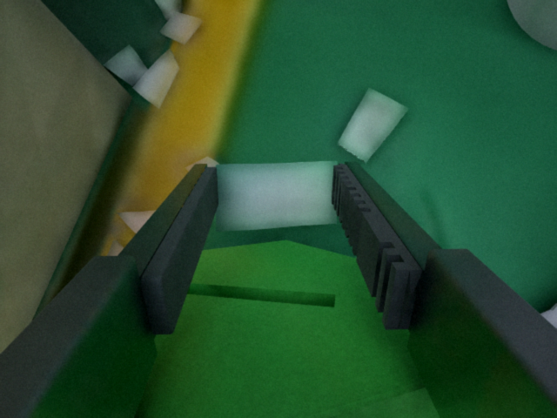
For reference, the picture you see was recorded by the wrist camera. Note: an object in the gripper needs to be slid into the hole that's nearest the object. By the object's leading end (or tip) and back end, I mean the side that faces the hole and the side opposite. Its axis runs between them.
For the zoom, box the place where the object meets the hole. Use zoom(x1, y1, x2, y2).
zoom(170, 90, 430, 350)
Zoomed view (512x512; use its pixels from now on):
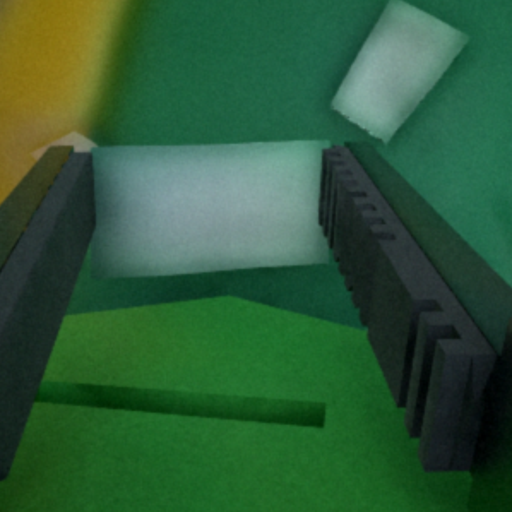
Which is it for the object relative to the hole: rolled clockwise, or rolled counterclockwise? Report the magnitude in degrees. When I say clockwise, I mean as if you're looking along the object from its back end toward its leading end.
counterclockwise, 14.5 degrees
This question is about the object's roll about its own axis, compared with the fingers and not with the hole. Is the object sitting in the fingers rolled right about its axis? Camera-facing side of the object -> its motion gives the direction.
yes
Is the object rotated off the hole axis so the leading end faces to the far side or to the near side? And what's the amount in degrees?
near side, 1.4 degrees
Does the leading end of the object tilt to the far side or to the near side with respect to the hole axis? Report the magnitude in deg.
near side, 1.4 degrees
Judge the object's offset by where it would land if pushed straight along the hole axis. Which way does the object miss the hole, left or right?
right
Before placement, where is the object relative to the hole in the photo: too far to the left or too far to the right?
It's too far to the right.
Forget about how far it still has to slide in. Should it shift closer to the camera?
Yes
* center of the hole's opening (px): [169, 401]
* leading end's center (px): [210, 272]
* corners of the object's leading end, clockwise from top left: [93, 274], [324, 265], [328, 270], [91, 279]
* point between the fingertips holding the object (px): [209, 183]
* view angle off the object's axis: 75.0 degrees
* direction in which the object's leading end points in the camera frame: [0.03, 0.98, 0.20]
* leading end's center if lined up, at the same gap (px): [165, 317]
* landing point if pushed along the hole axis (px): [211, 341]
